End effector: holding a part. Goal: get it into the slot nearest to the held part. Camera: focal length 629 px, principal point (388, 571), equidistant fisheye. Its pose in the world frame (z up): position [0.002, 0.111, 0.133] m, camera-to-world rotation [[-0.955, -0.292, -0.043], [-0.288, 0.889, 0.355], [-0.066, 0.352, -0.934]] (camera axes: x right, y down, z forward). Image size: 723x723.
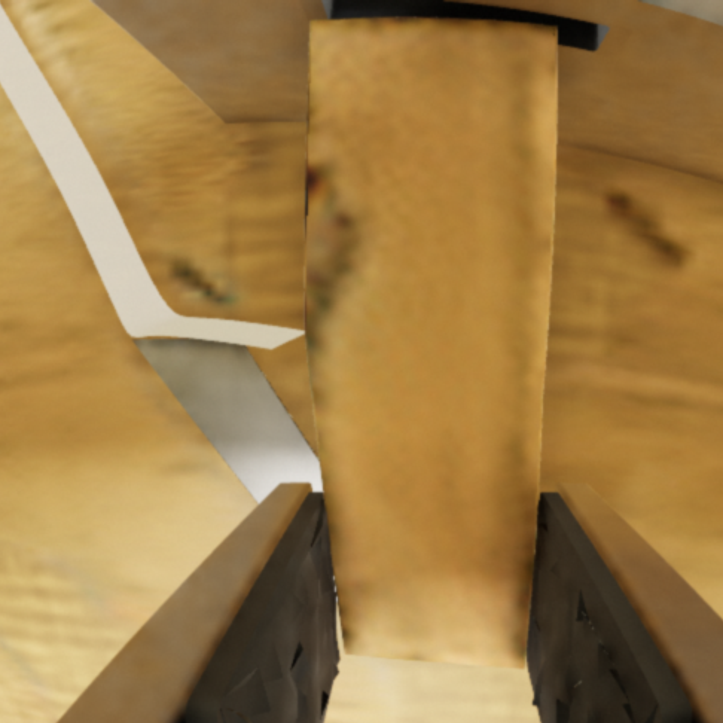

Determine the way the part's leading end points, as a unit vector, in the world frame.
[0.29, -0.95, 0.12]
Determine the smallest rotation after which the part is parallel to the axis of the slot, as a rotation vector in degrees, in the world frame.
[7, 1, -5]
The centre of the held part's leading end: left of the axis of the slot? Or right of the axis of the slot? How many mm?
Left, 3.2 mm
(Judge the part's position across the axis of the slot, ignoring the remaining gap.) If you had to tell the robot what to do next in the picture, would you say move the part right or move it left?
I'd say move it right.
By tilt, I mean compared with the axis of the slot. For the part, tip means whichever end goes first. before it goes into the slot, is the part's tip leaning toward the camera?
yes
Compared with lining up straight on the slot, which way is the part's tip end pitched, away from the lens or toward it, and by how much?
Toward the lens, 7°
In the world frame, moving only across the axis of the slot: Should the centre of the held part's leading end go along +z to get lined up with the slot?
No
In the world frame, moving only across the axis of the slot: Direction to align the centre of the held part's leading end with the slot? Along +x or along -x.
-x
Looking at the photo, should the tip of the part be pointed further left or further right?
It should be pointed further right.
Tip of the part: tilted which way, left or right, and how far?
6° to the left
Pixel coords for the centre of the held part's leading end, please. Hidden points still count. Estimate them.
(433, 19)
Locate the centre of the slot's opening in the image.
(465, 17)
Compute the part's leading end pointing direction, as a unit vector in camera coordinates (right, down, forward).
[-0.01, -0.89, -0.47]
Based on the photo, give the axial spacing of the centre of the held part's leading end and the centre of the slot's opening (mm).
1.0 mm
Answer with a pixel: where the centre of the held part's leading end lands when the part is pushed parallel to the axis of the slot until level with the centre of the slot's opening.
(434, 12)
